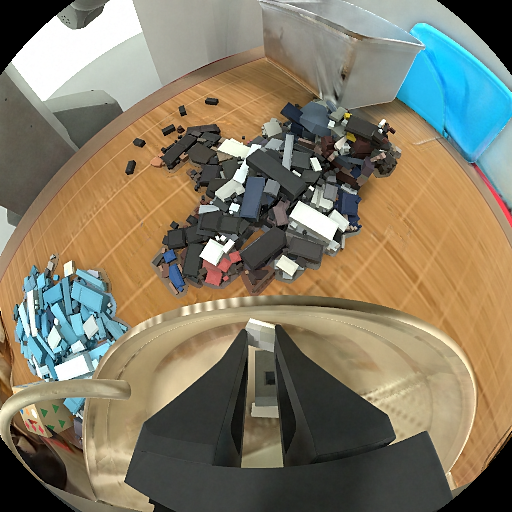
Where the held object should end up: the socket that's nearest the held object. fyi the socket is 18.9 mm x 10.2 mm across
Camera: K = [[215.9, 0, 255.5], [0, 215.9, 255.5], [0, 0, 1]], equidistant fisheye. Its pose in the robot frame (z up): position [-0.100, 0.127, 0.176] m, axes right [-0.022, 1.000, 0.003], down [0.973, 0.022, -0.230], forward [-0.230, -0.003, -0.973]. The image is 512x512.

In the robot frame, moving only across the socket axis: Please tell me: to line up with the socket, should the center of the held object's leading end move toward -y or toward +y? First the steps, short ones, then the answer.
Move to the right ≈ 12.0 mm, along [0.03, 1.00, 0.09]
Move further from the camera ≈ -1.7 mm, along [-0.58, 0.09, -0.81]
y: 12.0 × 1.0 + -1.7 × 0.09 = 11.8 mm
=> +y
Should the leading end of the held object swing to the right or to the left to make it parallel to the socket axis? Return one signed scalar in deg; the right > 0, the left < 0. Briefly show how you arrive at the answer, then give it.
Leading end at (262, 344)
10 mm back along its center line: (262, 332)
If it were straight, that would be at (262, 330)
The difference has a component of 0.2 px to the right
At about 1.97 px/mm, that's 0.2 / 1.97 = 0.1 mm
Its back end leans asin(0.1 / 10) = 1° that way, so its leading end points to the left
=> 1
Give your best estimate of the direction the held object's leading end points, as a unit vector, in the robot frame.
[0.71, 0.04, -0.70]
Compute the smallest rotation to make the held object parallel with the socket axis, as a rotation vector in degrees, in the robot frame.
[0, -9, 0]
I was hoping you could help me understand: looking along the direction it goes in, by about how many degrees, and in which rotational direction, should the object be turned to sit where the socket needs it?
21° counterclockwise
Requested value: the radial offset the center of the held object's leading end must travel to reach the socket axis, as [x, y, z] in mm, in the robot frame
[1.3, 11.8, 2.4]
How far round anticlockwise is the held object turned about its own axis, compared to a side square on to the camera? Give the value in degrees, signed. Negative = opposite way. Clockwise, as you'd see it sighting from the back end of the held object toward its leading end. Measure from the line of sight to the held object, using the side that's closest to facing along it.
-19
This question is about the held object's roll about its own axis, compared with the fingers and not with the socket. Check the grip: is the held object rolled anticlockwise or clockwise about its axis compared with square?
Clockwise
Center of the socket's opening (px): (281, 377)
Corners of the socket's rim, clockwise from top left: (265, 371), (295, 370), (297, 383), (265, 384)
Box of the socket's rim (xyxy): [265, 370, 297, 384]
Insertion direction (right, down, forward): [0.01, 0.93, 0.38]
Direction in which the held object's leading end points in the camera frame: [0.02, 0.85, 0.52]
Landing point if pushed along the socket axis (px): (261, 374)
